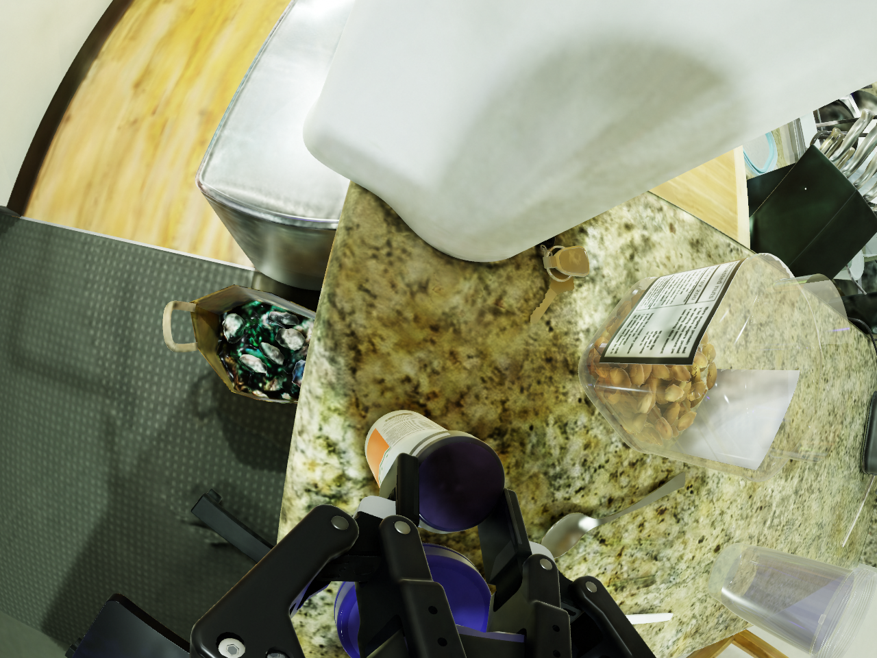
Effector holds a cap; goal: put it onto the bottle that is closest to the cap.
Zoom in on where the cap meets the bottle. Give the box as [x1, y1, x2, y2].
[330, 330, 570, 570]
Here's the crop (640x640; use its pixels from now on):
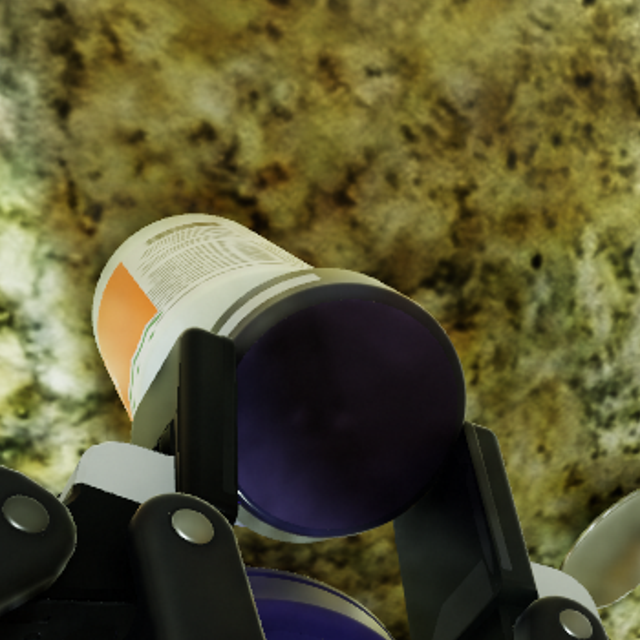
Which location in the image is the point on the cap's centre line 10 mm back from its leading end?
(333, 408)
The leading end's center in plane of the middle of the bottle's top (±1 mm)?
No
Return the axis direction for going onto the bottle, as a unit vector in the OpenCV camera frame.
[-0.27, 0.05, 0.96]
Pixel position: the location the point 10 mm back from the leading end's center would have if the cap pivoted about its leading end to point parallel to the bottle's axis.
(335, 408)
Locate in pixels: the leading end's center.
(315, 390)
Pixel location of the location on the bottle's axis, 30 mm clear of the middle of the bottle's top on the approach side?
(378, 510)
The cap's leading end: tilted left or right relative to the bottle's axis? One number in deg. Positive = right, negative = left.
+1.6
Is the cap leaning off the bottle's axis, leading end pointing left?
No
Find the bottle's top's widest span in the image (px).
217
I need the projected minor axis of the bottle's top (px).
193
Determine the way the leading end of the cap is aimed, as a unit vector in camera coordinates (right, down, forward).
[-0.25, 0.05, 0.97]
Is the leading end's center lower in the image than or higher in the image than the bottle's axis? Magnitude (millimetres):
11 mm higher
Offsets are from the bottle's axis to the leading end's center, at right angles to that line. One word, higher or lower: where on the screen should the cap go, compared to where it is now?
lower
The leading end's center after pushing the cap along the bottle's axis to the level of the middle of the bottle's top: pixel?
(304, 380)
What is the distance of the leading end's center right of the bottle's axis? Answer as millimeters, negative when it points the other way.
-2
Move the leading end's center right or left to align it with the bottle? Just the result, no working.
Right
